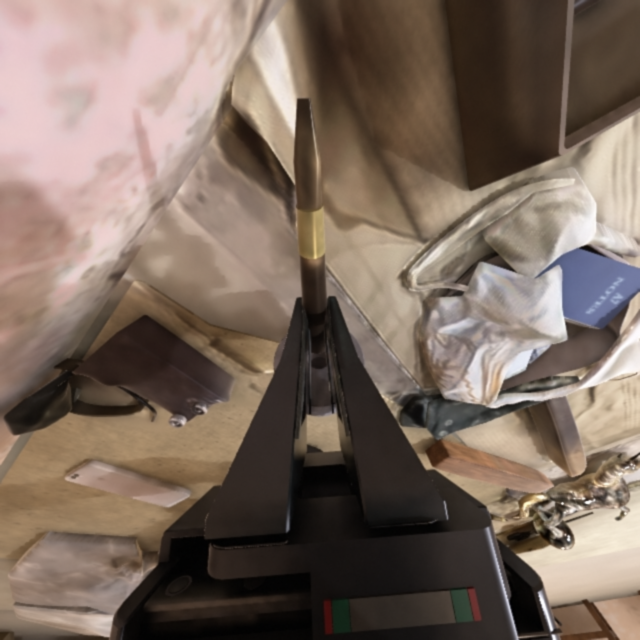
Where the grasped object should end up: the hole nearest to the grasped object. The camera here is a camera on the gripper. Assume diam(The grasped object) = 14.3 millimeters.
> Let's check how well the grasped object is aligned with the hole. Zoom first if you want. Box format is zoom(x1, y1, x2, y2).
zoom(270, 290, 370, 390)
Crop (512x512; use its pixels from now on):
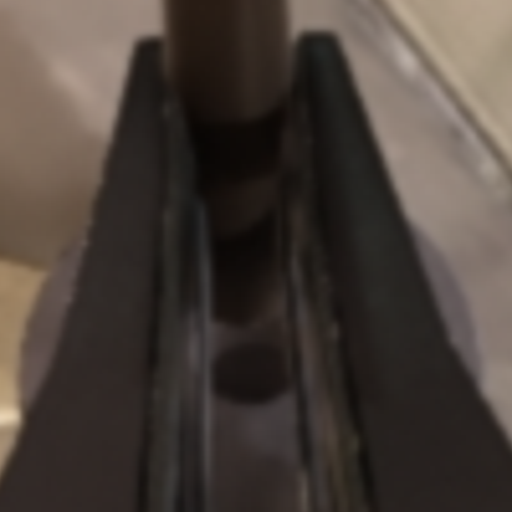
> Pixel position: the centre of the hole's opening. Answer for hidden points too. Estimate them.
(250, 349)
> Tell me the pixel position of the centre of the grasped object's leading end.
(241, 281)
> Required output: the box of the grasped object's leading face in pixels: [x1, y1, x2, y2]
[184, 232, 297, 332]
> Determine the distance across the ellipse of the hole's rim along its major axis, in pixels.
119
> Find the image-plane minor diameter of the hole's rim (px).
109
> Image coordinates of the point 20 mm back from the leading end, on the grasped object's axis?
(236, 194)
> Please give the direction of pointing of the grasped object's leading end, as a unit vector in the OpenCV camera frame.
[0.02, 0.58, 0.82]
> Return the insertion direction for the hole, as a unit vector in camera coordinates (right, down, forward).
[0.02, 0.58, 0.81]
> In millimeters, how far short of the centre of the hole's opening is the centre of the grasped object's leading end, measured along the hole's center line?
9 mm
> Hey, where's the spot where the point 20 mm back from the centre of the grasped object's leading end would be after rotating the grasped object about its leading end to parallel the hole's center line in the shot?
(234, 193)
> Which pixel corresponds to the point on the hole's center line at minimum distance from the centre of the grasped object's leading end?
(248, 319)
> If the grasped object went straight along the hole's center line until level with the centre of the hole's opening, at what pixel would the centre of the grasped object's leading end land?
(243, 312)
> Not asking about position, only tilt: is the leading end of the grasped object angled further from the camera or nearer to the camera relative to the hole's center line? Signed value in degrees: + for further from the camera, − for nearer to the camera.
1
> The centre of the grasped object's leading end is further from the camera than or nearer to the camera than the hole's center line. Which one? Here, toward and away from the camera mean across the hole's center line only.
further
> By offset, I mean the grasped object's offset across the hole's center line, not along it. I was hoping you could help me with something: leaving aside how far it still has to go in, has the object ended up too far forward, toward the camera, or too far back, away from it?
back
